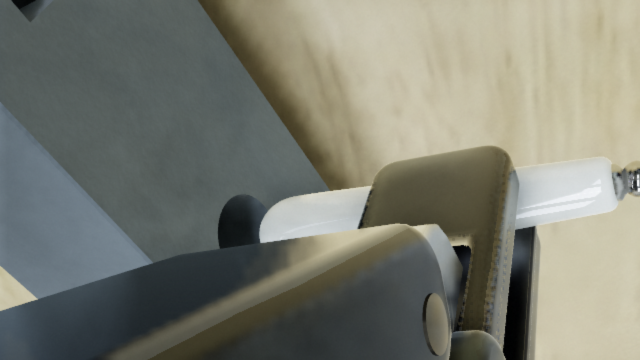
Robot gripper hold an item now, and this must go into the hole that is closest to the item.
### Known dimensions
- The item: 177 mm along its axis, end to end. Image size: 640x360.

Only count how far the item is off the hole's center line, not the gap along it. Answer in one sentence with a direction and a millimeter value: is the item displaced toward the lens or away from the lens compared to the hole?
It is displaced 6.5 mm toward the lens.
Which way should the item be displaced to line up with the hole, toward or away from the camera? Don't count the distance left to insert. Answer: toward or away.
away
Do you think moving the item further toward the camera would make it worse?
Yes
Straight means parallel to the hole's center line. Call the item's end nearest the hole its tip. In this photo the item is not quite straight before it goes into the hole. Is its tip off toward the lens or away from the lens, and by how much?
Toward the lens, 7°
